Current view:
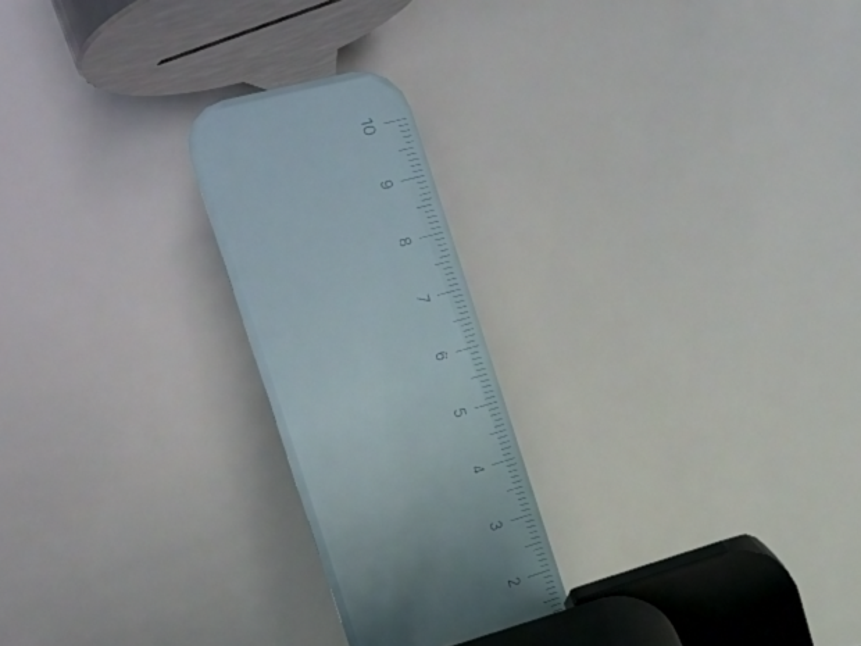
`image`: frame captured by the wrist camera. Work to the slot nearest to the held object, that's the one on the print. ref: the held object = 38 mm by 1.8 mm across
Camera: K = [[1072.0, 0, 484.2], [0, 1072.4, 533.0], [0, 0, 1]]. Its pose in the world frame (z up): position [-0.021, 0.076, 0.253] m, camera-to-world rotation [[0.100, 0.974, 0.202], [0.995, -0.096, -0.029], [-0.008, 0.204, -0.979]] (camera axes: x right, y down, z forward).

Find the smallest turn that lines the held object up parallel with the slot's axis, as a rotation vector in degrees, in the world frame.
[-2, 9, 0]
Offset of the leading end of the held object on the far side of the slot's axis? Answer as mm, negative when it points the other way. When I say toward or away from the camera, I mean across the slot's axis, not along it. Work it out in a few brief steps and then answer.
Leading end at (288, 85), slot at (258, 27)
Gap along the axis ≈ 13.0 mm
Pushed straight in, it lands at (260, 4)
Its miss has a component of 21.5 px closer to the camera
Scale that way ≈ 1.92 px/mm
Offset = 21.5 / 1.92 = 11.2 mm
Final answer: -11.2
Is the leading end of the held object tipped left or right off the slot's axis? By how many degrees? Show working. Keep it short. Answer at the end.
Leading end at (288, 85)
50 mm back along its center line: (381, 374)
If it were straight, that would be at (386, 375)
The difference has a component of 4.5 px left
At about 5.86 px/mm, that's 4.5 / 5.86 = 0.8 mm
Its back end leans asin(0.8 / 50) = 1° that way, so its leading end points right
Final answer: right, 1°
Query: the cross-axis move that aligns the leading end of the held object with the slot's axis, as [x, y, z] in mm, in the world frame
[0.6, -2.8, -11.0]
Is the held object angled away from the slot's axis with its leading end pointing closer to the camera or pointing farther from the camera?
farther
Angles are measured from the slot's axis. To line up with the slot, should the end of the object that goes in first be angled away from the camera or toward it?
toward
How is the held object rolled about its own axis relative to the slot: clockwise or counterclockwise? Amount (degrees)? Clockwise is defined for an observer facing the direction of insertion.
clockwise, 17°
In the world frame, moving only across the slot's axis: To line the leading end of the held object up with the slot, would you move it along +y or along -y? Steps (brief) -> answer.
Move right ≈ -1.6 mm, along [-0.21, 0.97, -0.12]
Move farther from the camera ≈ 11.2 mm, along [0.02, -0.11, -0.99]
y: -1.6 × 0.97 + 11.2 × -0.11 = -2.8 mm
Final answer: -y
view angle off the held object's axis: 67°
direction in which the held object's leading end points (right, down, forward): [-0.31, -0.95, -0.03]
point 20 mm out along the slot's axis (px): (298, 143)
